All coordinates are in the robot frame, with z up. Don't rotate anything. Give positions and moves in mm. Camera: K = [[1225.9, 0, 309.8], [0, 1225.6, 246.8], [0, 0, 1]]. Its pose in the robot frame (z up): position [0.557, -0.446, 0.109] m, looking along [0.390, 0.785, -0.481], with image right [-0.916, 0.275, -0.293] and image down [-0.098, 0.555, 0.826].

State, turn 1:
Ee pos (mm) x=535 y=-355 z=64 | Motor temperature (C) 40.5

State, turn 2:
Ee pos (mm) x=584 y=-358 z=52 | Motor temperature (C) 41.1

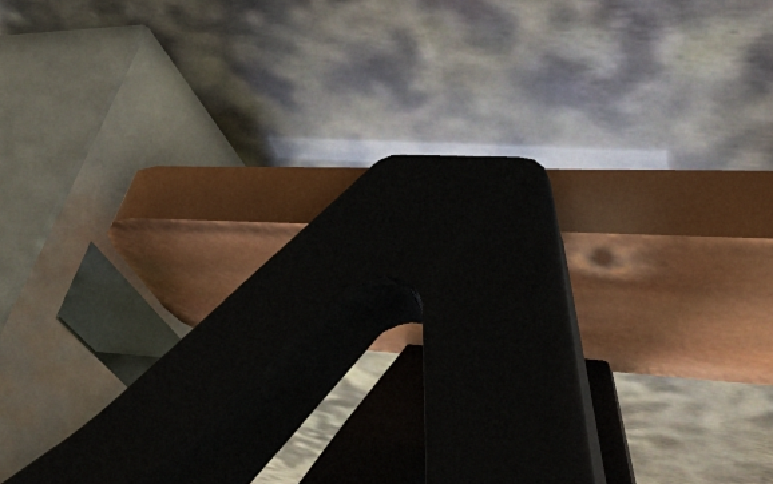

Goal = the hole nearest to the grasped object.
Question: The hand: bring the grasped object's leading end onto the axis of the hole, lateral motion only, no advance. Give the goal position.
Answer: x=583 y=-352 z=59
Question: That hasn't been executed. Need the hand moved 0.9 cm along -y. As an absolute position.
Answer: x=584 y=-367 z=52
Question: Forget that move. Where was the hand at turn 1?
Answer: x=535 y=-355 z=64
